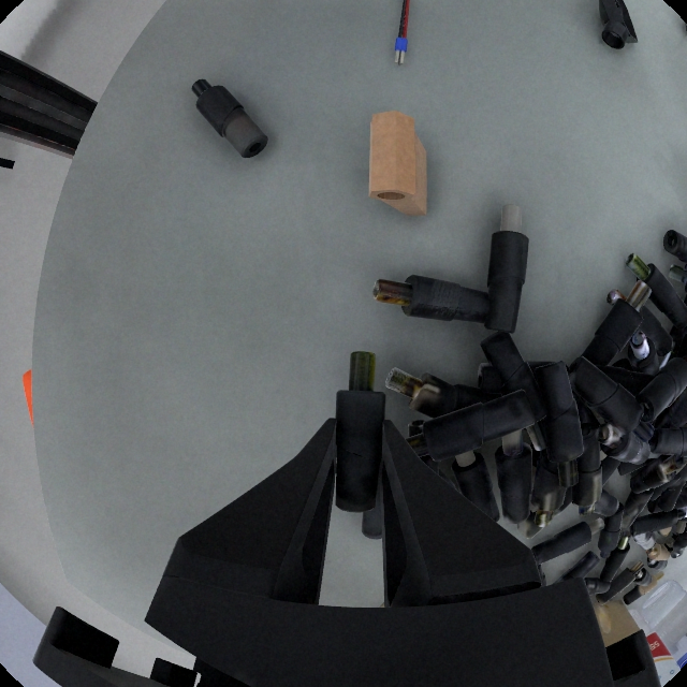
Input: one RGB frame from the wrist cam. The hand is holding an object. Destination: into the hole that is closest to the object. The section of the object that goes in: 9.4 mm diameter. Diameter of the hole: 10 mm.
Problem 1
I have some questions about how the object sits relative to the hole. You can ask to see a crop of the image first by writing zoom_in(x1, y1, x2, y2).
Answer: zoom_in(160, 140, 540, 520)
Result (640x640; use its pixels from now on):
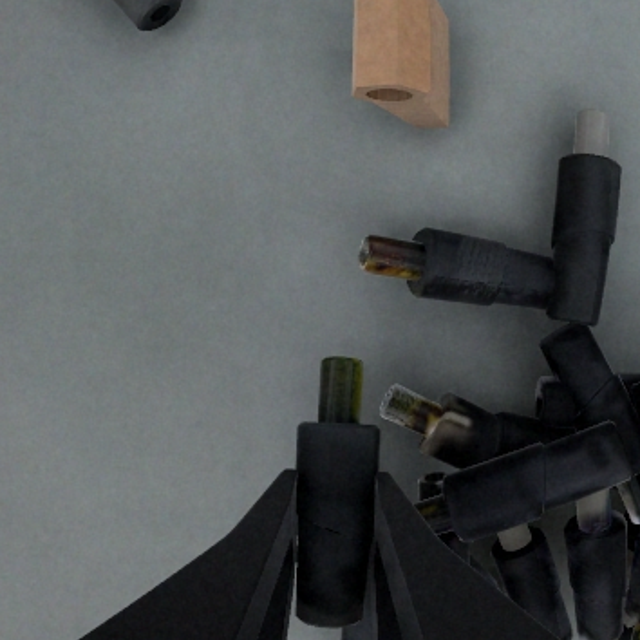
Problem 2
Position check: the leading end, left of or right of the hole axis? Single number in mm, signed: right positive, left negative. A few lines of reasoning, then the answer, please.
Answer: Leading end at (342, 359), hole at (389, 95)
Gap along the axis ≈ 57.0 mm
Pushed straight in, it lands at (352, 94)
Its miss has a component of 37.3 px left
Scale that way ≈ 4.75 px/mm
Offset = 37.3 / 4.75 = 7.9 mm
=> -7.9
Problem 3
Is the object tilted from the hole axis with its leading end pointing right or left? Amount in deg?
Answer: 1° left
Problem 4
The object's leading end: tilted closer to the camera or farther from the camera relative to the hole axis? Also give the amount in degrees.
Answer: 20° farther
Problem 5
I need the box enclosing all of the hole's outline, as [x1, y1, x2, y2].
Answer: [365, 88, 413, 101]
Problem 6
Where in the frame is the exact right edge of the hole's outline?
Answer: (413, 96)
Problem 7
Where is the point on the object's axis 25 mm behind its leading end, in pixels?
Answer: (336, 476)
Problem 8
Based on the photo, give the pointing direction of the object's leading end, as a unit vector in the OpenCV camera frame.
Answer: [0.05, -0.99, 0.16]
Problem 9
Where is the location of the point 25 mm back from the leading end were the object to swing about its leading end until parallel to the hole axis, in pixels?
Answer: (336, 466)
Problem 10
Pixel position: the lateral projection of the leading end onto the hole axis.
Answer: (378, 362)
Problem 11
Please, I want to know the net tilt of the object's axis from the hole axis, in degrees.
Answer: 20
